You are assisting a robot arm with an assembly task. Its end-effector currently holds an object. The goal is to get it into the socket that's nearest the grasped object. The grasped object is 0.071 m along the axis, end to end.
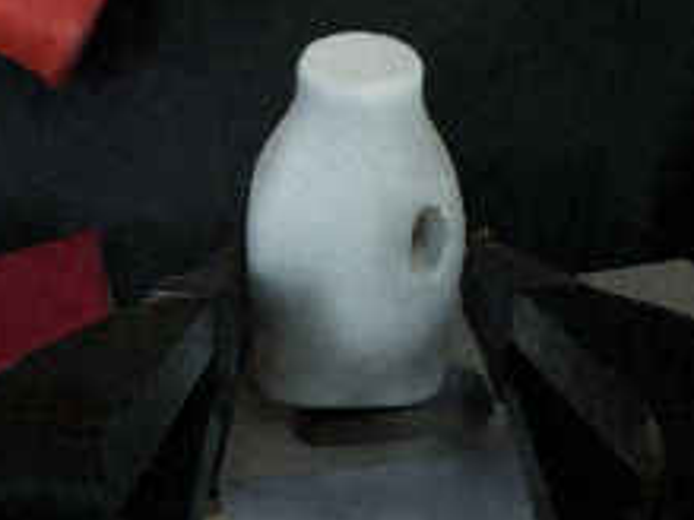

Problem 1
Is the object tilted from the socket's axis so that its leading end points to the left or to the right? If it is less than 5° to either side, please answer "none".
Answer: Left

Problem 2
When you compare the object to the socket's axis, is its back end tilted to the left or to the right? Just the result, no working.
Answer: Right

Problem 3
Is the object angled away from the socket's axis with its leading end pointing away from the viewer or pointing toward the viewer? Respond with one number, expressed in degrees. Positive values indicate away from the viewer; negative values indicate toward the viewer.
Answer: 26

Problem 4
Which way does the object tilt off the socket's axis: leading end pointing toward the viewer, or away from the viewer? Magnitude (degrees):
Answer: Away, 26°
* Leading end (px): (350, 354)
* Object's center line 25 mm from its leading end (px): (353, 270)
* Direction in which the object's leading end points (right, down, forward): [-0.03, 0.81, 0.59]
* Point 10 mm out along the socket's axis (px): (387, 362)
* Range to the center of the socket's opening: 17.8 cm
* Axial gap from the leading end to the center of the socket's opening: 12.6 mm
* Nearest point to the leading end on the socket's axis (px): (386, 351)
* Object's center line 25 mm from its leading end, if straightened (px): (335, 243)
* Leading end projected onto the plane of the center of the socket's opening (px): (357, 406)
